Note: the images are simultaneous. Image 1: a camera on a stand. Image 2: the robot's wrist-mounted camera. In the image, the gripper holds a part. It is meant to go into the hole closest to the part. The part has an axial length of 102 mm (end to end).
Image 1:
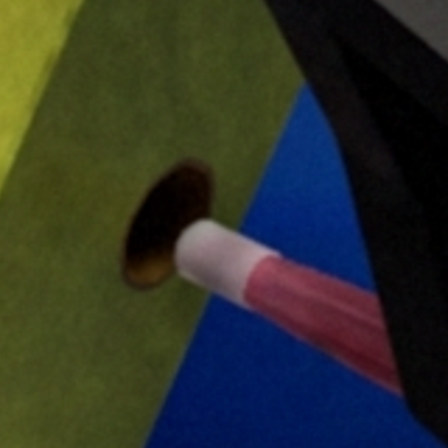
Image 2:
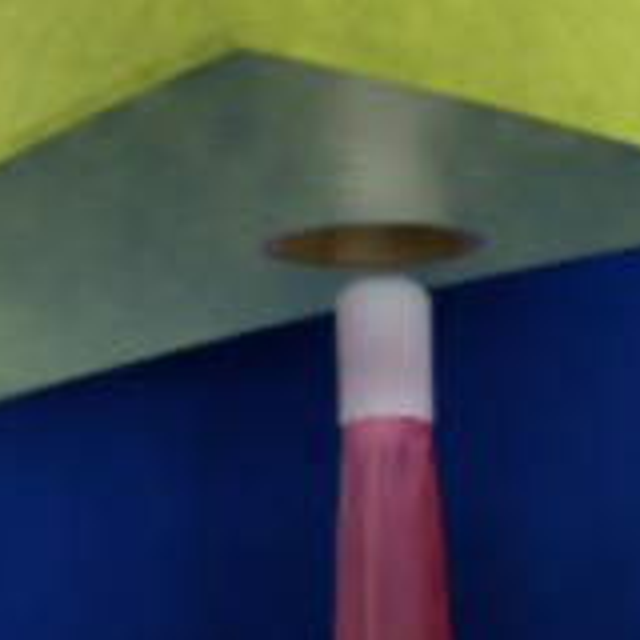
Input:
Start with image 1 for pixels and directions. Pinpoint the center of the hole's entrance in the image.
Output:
(167, 224)

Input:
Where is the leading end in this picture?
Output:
(187, 244)

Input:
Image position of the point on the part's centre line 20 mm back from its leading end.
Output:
(373, 336)

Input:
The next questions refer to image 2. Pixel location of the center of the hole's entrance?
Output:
(373, 245)

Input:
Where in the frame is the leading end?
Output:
(383, 279)

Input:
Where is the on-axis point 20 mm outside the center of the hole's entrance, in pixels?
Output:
(383, 609)

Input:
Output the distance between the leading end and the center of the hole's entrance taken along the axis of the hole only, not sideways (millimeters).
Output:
1.6 mm

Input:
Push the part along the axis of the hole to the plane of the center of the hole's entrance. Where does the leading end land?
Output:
(382, 251)

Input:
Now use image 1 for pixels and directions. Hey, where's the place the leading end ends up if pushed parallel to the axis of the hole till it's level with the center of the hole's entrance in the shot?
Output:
(172, 235)

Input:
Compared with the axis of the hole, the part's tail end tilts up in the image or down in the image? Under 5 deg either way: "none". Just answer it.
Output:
none

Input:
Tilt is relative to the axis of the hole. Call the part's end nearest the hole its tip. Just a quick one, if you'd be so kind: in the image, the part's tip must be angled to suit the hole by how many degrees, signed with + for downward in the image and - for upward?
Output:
-2°

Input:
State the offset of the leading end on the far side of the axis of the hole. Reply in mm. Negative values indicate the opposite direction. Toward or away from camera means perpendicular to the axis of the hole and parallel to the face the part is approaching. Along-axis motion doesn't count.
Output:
1.6

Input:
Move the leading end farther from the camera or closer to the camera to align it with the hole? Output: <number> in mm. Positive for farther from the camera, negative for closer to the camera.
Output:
-1.6

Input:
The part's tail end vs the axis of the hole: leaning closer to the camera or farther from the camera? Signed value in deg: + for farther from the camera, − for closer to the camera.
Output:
-4

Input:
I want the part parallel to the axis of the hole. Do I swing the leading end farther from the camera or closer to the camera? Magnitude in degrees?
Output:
closer, 4 deg

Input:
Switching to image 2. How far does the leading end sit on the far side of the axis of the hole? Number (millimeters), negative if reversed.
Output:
1.7

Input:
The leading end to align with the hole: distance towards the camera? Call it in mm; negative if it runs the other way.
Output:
1.7

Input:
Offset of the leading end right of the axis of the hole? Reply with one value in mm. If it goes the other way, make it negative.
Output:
0.5

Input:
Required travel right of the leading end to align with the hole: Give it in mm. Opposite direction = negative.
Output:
-0.5
